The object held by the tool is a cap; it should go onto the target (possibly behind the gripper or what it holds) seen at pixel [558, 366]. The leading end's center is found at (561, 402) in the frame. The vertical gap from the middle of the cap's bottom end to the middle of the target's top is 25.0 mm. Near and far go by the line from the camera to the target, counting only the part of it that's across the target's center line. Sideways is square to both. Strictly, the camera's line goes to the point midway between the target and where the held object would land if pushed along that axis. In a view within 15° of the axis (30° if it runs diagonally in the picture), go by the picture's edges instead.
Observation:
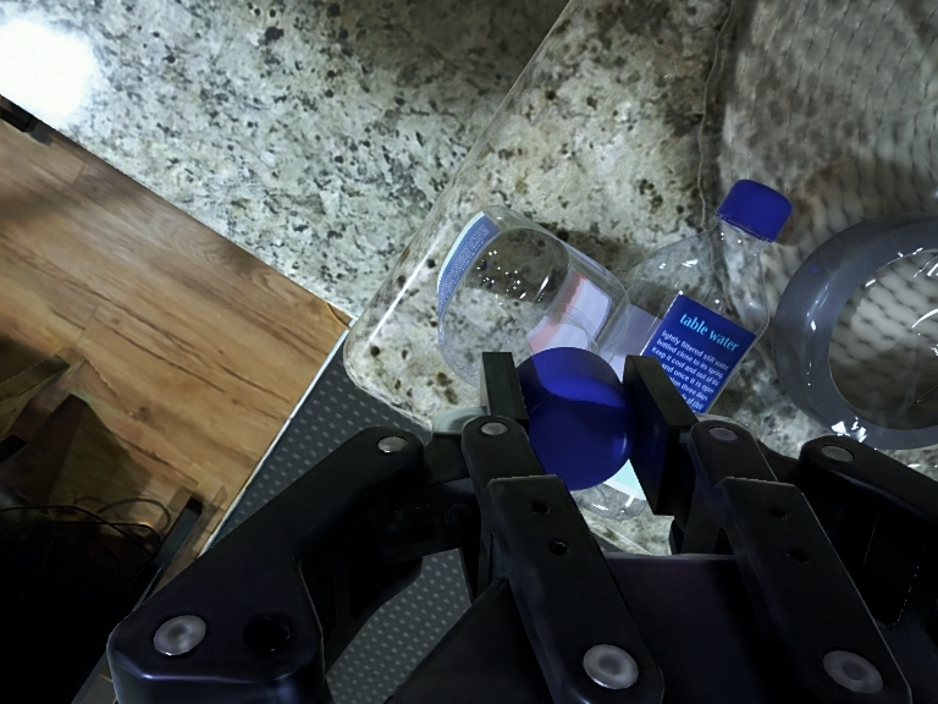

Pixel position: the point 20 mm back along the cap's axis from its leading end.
(575, 443)

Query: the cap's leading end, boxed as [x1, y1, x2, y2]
[500, 346, 621, 454]

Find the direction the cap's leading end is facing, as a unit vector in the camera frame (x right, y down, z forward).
[-0.03, -0.40, 0.91]

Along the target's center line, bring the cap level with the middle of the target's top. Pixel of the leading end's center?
(545, 371)

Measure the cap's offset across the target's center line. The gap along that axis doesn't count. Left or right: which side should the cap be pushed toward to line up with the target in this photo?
right

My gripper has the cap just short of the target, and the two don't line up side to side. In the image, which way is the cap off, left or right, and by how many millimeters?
Left, 4.1 mm

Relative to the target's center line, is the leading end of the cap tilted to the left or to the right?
right

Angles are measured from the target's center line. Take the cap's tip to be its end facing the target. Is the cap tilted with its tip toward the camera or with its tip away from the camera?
It's tilted 6° with its tip toward the camera.

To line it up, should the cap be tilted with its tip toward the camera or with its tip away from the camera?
Tilt it 6° with its tip away from the camera.
